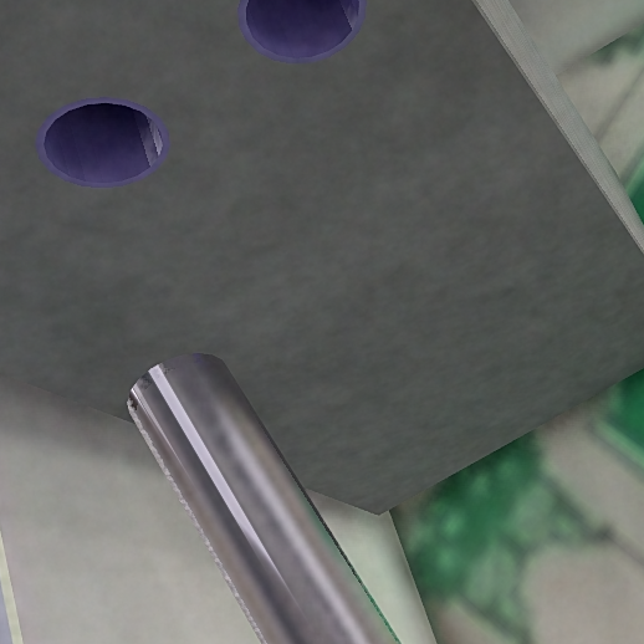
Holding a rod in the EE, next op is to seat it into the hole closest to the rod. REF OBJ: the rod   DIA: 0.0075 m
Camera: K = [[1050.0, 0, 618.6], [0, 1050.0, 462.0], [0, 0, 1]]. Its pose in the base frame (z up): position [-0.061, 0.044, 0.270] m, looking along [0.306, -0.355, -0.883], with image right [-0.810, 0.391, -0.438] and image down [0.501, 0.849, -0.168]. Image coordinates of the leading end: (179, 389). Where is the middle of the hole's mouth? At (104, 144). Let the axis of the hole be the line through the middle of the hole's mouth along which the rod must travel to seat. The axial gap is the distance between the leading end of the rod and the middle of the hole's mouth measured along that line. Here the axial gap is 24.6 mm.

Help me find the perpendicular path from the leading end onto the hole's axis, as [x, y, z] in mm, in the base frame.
[0.3, 0.0, 0.0]

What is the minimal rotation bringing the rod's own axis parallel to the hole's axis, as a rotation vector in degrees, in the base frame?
[4, 0, -12]

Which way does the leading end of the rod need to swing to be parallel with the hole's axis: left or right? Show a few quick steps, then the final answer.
Leading end at (179, 389)
10 mm back along its center line: (240, 491)
If it were straight, that would be at (214, 507)
The difference has a component of 29.6 px right
At about 15.14 px/mm, that's 29.6 / 15.14 = 2.0 mm
Its rear end leans asin(2.0 / 10) = 12° that way, so its leading end points left
So: right

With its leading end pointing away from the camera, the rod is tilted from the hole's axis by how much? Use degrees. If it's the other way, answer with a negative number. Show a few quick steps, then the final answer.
If it were straight, the rod would be seen about 58° from end-on
It's seen about 54° from end-on
Its rear end leans 58 - 54 = 4° towards the camera, so its leading end points away from the camera
So: 4

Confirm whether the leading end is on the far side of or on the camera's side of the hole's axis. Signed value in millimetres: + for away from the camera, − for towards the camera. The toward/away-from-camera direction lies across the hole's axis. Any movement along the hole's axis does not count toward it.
-0.2
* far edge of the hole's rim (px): (115, 182)
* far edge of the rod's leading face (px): (189, 418)
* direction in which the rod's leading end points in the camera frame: [-0.58, -0.74, 0.35]
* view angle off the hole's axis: 46 deg
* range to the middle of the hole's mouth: 10.0 cm
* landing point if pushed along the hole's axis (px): (106, 142)
